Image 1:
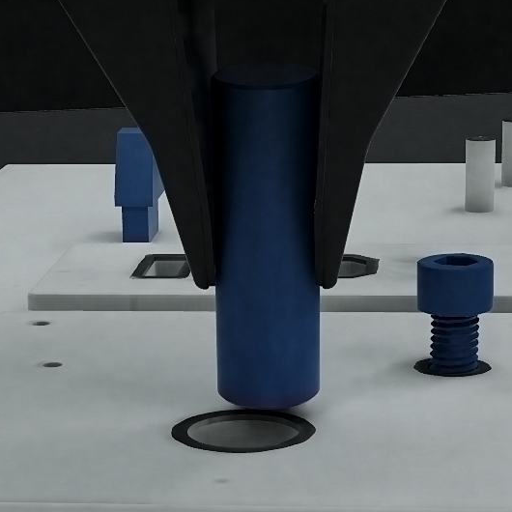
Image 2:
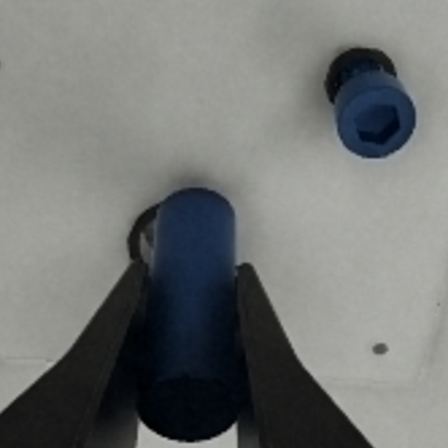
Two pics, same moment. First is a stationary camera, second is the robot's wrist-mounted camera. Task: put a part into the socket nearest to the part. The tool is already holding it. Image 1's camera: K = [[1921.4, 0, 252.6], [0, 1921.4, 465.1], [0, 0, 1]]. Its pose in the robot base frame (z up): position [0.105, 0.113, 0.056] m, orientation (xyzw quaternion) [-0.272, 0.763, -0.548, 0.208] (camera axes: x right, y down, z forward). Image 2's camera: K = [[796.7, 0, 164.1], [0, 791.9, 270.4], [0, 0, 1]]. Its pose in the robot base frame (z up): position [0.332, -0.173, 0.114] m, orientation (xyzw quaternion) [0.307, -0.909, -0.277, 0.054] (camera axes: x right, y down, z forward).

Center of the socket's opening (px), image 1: [243, 430]
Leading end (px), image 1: [268, 391]
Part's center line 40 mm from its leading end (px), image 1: [263, 140]
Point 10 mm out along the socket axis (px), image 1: [242, 367]
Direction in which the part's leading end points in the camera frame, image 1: [0.02, 0.91, 0.42]
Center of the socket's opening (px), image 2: [179, 247]
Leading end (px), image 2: [196, 219]
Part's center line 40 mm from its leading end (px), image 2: [186, 362]
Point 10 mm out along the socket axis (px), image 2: [177, 273]
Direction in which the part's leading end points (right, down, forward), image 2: [0.07, -0.63, 0.77]
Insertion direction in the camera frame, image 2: [0.07, -0.54, 0.84]
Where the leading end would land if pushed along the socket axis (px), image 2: [196, 211]
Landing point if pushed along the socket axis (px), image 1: [269, 413]
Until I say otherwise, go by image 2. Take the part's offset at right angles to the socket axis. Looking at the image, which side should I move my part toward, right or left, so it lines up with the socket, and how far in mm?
Left, 2.8 mm
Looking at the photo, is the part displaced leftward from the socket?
No
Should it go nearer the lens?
No
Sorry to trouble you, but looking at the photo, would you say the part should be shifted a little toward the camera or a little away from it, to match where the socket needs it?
away
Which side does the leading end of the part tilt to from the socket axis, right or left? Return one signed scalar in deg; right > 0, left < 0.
-1
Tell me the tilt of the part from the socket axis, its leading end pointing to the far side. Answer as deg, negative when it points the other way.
-6
